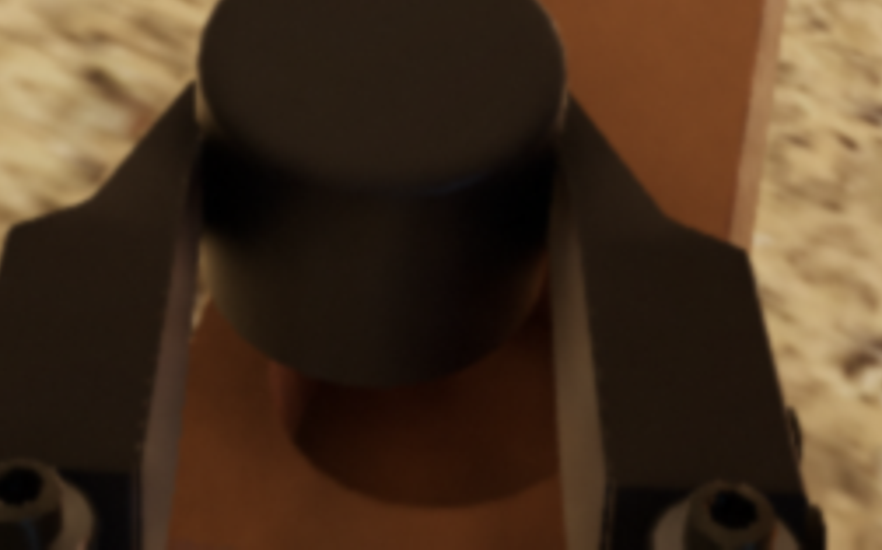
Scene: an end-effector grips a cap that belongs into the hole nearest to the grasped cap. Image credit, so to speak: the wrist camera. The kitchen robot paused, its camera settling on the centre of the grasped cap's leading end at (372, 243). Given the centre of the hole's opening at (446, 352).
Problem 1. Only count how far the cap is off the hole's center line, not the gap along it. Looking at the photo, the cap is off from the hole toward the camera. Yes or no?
No
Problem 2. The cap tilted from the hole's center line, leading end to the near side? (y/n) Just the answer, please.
no
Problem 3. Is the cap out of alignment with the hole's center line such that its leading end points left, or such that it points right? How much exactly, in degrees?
9° left
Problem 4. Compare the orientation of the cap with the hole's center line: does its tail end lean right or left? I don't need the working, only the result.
right
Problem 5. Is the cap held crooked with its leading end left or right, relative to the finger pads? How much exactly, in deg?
0°
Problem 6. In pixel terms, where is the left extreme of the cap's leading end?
(198, 254)
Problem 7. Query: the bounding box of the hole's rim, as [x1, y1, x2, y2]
[269, 215, 627, 509]
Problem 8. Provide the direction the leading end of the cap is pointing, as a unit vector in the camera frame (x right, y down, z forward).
[-0.03, 0.82, 0.57]
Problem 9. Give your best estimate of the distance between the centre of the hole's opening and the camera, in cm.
20.7 cm
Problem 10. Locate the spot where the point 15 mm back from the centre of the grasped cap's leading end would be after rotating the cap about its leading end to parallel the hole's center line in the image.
(352, 122)
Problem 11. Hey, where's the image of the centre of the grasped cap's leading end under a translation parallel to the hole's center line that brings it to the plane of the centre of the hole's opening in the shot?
(390, 347)
